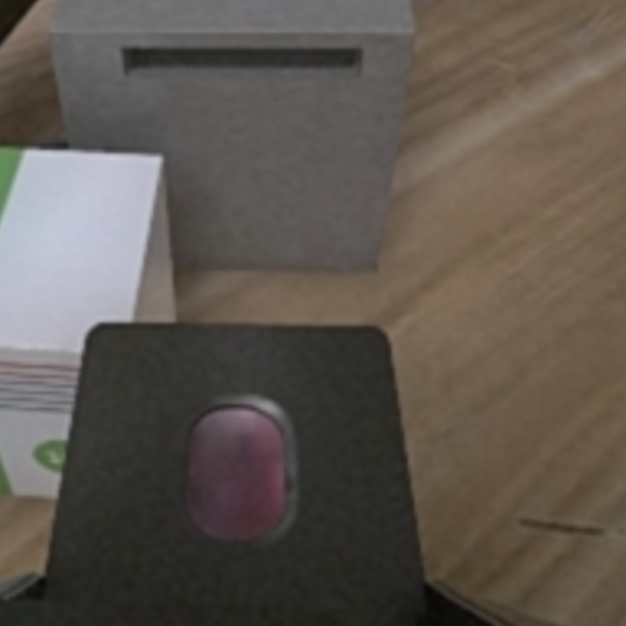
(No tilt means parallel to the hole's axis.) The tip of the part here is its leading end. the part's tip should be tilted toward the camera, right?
yes
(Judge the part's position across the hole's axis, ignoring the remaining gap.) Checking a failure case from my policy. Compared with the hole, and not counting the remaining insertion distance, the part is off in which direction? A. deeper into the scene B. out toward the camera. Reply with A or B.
A
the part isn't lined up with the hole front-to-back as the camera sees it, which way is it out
back, away from the camera
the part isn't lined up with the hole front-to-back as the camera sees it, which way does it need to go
forward, toward the camera
